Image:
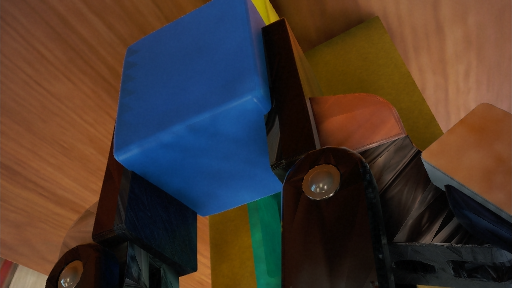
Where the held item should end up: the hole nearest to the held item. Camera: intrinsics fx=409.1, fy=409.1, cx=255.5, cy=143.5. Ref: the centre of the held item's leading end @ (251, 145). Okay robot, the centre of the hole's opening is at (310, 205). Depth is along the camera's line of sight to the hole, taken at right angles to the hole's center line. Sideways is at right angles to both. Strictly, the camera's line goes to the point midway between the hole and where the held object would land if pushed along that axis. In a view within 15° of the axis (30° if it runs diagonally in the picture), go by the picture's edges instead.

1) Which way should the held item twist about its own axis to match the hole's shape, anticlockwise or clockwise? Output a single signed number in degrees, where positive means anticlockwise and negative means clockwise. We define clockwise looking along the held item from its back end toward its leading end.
2

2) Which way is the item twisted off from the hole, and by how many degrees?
Clockwise, 2°

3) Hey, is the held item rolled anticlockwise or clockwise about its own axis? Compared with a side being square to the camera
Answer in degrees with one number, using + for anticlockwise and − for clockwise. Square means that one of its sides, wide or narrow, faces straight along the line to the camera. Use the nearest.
-28

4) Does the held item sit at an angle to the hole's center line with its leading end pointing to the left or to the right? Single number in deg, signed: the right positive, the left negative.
0

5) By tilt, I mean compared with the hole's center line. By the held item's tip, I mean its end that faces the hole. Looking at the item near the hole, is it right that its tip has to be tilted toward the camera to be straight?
Yes
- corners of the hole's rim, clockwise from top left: (253, 178), (348, 138), (384, 240), (268, 279)
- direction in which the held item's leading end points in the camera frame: [0.45, 0.49, 0.74]
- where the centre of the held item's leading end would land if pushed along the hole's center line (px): (309, 205)
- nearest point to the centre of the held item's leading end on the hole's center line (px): (253, 144)
